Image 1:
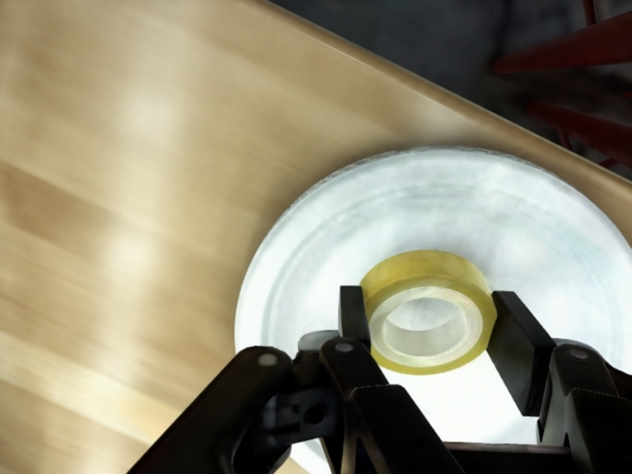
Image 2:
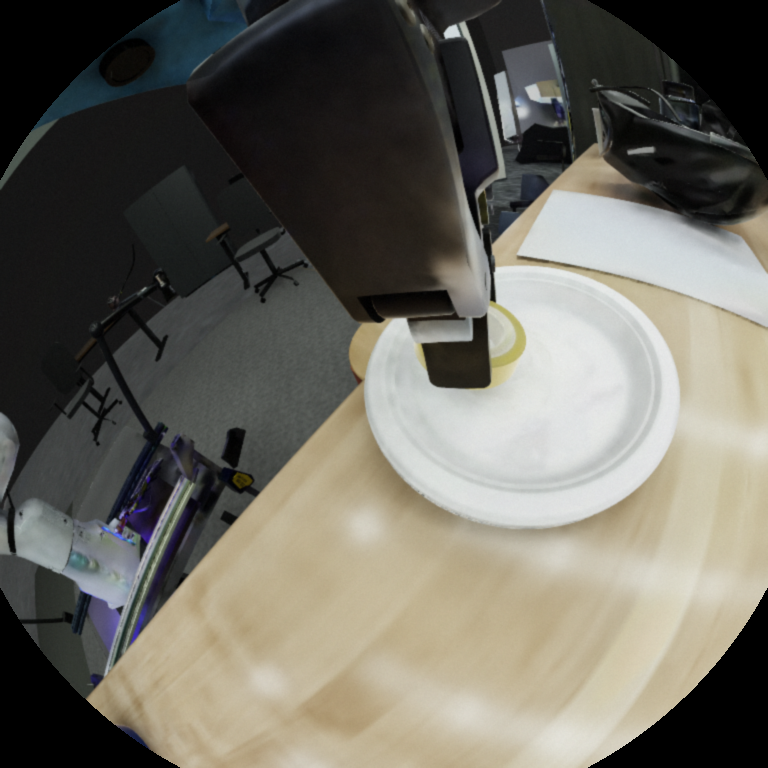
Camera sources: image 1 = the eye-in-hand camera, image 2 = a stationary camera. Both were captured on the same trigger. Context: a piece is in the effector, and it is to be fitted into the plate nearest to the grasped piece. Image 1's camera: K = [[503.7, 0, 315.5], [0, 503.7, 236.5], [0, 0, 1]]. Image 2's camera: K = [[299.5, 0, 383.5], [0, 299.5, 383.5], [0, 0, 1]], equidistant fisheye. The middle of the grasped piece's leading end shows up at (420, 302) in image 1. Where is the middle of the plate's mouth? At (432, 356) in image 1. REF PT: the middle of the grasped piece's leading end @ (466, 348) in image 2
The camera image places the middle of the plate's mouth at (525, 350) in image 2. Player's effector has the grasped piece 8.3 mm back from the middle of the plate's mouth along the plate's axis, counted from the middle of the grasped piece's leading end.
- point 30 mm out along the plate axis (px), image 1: (444, 406)
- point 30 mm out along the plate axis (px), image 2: (526, 295)
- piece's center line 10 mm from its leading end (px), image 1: (424, 323)
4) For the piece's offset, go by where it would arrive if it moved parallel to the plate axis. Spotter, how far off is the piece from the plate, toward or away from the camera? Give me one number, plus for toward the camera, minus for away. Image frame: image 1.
+27.0 mm
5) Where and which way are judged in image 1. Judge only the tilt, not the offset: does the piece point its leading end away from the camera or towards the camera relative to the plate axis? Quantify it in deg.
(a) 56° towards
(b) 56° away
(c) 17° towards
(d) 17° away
c
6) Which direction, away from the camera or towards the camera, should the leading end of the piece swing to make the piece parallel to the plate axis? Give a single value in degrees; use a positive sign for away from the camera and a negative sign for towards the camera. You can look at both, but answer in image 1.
17
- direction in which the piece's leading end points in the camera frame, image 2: [0.01, 0.63, 0.77]
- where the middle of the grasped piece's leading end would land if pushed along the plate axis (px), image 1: (418, 292)
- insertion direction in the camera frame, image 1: [0.10, -0.31, 0.95]
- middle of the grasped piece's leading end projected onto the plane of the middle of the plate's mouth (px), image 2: (468, 361)
